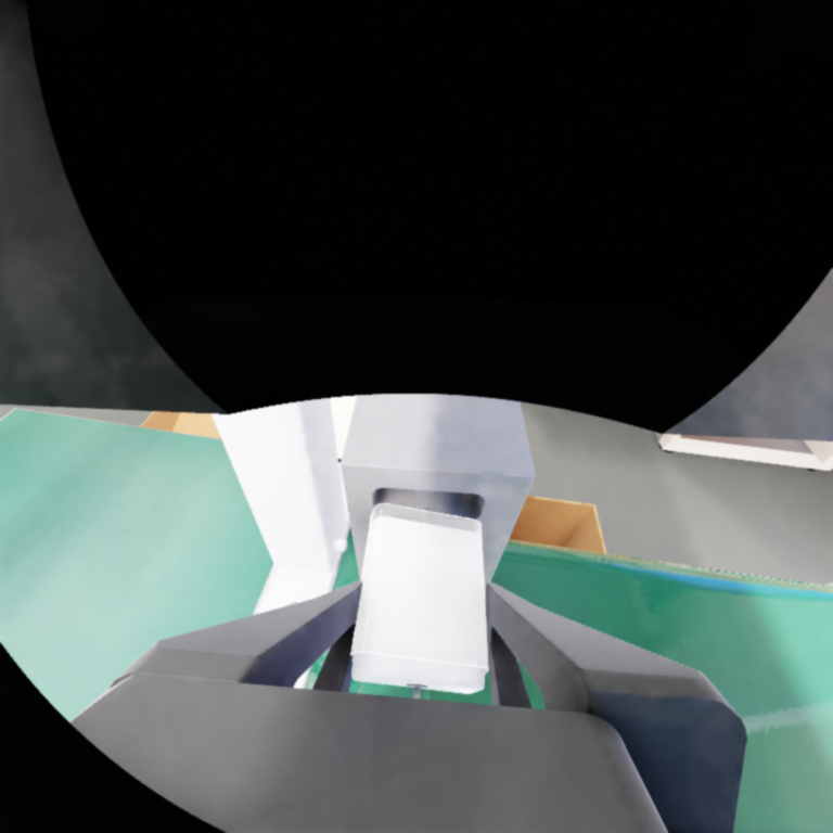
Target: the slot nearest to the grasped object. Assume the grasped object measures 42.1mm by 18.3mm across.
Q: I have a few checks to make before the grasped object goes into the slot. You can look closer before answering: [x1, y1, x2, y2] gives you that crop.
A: [280, 380, 640, 740]
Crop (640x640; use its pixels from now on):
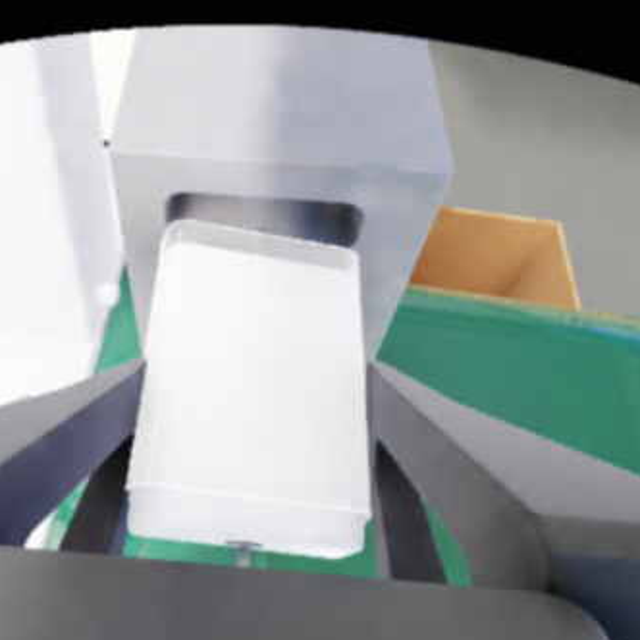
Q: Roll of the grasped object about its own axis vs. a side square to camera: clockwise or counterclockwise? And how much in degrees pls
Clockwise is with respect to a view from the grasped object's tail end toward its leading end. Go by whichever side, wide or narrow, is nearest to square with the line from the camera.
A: clockwise, 14 deg
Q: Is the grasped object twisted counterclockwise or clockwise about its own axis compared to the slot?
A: clockwise
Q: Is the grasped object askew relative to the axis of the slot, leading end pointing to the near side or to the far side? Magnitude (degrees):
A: near side, 3 deg
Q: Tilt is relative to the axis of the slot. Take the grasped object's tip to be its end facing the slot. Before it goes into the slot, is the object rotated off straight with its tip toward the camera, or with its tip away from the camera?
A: It's rotated with its tip toward the camera.
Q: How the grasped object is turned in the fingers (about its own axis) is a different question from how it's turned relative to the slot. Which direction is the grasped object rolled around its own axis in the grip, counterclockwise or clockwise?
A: clockwise
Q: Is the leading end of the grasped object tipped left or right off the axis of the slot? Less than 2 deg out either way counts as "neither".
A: neither
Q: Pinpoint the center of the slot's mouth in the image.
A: x=262, y=222
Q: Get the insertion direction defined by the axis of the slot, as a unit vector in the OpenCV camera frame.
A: [0.05, -0.70, 0.71]
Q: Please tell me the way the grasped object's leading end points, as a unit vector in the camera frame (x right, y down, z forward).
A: [0.06, -0.74, 0.67]
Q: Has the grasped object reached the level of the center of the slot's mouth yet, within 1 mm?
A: yes
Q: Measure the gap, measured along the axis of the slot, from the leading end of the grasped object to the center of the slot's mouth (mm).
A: 0.2 mm
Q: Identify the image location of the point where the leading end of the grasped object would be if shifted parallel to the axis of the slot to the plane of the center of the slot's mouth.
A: x=260, y=226
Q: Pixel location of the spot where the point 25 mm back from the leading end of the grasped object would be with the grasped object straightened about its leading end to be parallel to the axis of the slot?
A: x=256, y=338
